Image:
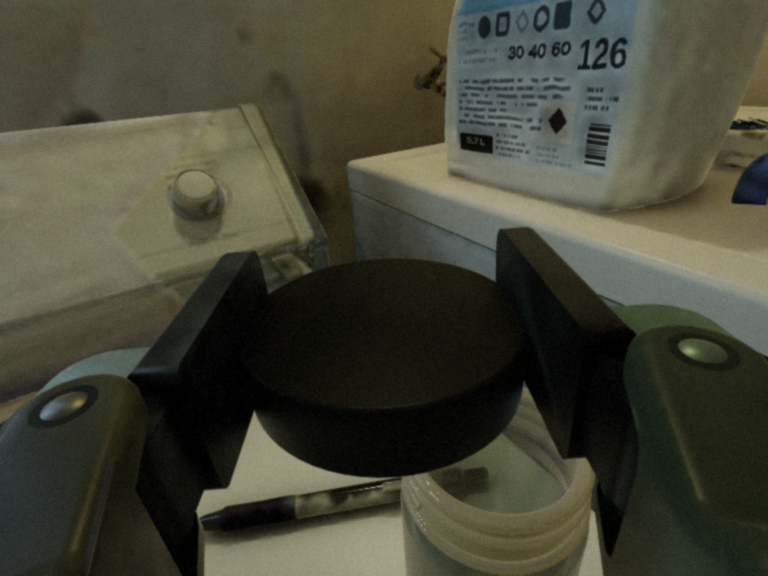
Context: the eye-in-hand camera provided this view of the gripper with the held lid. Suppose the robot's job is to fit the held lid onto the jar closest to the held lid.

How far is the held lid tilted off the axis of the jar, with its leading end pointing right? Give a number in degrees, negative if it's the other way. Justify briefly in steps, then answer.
Leading end at (385, 368)
10 mm back along its center line: (382, 326)
If it were straight, that would be at (381, 326)
The difference has a component of 0.6 px right
At about 5.3 px/mm, that's 0.6 / 5.3 = 0.1 mm
Its top leans asin(0.1 / 10) = 1° that way, so its leading end points left
So: -1

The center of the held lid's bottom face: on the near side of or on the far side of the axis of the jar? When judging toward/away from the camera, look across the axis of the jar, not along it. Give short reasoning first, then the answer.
Leading end at (385, 368), jar at (494, 438)
Gap along the axis ≈ 27.4 mm
Pushed straight on, it lands at (394, 463)
Its miss has a component of 29.5 px to the near side
Scale that way ≈ 3.49 px/mm
Offset = 29.5 / 3.49 = 8.5 mm
So: Near side
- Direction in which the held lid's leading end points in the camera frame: [0.06, 0.88, 0.47]
